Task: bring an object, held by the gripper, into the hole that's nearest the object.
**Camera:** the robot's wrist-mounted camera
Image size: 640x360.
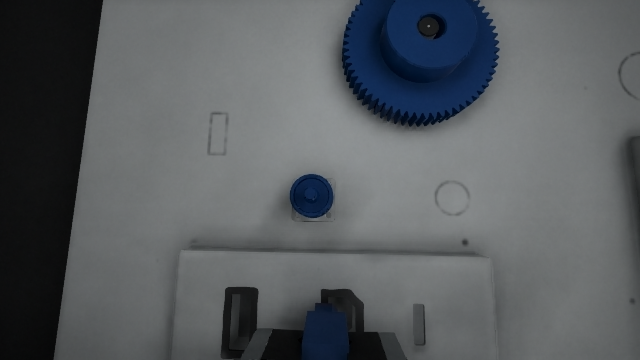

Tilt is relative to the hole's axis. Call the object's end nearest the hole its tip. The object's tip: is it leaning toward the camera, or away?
toward
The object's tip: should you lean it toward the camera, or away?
away
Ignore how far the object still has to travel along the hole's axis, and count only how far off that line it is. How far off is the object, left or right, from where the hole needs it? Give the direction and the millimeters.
5.7 mm left
